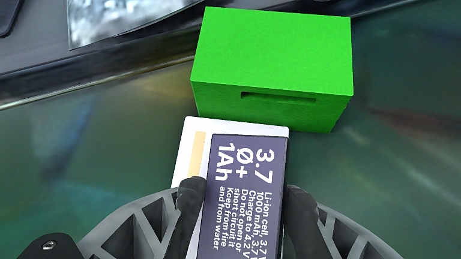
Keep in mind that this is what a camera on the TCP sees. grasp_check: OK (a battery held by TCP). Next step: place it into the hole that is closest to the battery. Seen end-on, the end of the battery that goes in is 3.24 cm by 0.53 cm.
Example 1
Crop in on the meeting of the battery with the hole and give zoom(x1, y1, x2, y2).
zoom(170, 9, 420, 259)
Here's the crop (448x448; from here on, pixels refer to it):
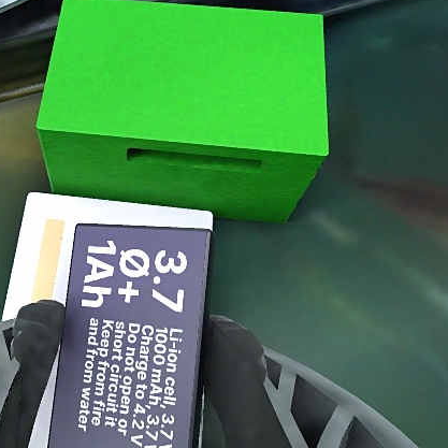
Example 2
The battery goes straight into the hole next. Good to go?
Not yet. Swing the battery's rear end 15 degrees towards the camera, pivoting on its leading end. Roll it 21 degrees clockwise, as seen from its rear end. Move the battery 10.5 mm right and 4.1 mm away from the camera. Then push it straight in.
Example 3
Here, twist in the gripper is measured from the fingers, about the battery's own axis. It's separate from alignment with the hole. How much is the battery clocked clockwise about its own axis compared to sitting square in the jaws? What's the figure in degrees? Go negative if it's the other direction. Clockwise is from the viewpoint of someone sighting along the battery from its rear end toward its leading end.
-24
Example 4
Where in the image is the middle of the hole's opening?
(194, 160)
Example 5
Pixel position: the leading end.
(143, 226)
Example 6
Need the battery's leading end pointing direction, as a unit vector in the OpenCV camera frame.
[0.11, -0.98, 0.16]
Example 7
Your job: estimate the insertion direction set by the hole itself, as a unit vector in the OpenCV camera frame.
[0.13, -0.90, 0.42]
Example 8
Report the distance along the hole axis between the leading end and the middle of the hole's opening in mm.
20.6 mm
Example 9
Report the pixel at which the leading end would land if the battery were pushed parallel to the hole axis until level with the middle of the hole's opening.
(151, 148)
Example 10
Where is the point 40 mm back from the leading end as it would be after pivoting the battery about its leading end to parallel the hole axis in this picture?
(122, 414)
